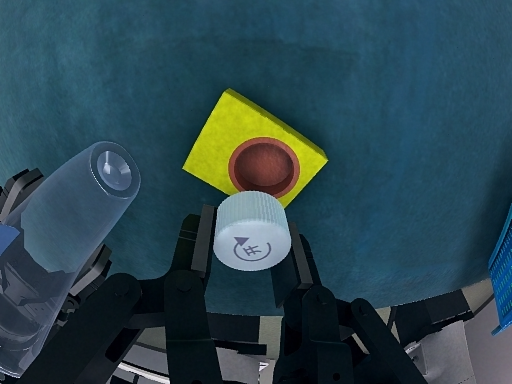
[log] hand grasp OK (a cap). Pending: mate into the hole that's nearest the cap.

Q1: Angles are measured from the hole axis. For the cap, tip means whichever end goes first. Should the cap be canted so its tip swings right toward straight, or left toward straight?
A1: Right

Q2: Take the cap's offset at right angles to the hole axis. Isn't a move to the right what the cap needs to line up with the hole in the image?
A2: Yes

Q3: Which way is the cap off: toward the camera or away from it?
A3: Away from the camera, 9 mm.

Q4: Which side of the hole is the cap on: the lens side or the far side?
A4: the far side

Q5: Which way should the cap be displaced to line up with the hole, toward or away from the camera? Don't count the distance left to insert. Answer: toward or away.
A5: toward
